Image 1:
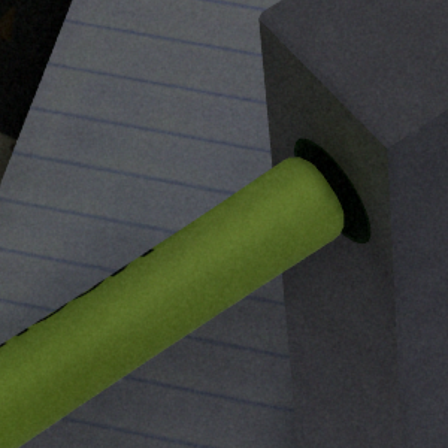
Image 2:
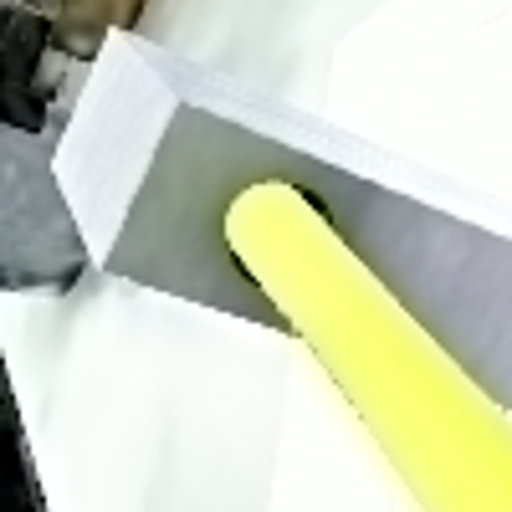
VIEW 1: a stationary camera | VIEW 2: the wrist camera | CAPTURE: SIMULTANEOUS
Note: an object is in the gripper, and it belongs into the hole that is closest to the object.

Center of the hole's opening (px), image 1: [332, 191]
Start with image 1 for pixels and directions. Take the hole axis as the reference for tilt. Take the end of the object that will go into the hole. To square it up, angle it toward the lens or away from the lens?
Away from the lens
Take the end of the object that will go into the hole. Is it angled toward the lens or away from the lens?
Toward the lens
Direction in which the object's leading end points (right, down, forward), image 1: [0.83, -0.53, 0.19]
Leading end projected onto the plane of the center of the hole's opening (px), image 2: [256, 209]
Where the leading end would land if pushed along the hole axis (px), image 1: [342, 178]
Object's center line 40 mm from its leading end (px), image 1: [38, 375]
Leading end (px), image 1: [326, 188]
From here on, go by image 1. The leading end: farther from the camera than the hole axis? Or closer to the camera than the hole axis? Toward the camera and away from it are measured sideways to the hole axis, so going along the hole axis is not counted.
Closer
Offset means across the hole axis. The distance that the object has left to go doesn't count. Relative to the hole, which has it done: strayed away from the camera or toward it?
toward
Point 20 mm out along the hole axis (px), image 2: [333, 296]
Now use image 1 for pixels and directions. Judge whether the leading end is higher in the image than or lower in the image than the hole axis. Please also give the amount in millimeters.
Higher, 0.7 mm
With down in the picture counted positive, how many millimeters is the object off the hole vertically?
-0.7 mm
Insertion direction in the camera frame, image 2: [-0.30, -0.39, 0.87]
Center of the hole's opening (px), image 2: [282, 237]
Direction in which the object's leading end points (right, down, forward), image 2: [-0.37, -0.48, 0.79]
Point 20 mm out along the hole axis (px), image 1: [196, 280]
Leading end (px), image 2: [261, 215]
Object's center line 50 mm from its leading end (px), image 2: [447, 445]
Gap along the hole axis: 2.4 mm
